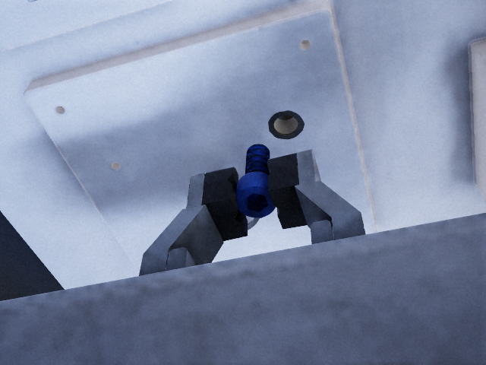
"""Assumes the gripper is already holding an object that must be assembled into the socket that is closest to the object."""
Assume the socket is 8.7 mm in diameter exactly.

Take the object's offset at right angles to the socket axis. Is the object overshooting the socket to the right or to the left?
left

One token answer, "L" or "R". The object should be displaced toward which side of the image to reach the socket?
R

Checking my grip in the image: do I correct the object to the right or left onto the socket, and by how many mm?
Right, 10 mm

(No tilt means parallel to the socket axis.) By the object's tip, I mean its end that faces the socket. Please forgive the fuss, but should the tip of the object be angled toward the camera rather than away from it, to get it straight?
Yes

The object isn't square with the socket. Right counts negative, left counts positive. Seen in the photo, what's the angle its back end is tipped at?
2°

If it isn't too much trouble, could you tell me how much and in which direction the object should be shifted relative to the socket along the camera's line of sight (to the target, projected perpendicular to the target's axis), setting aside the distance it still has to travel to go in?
3 mm toward the camera

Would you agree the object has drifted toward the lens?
No
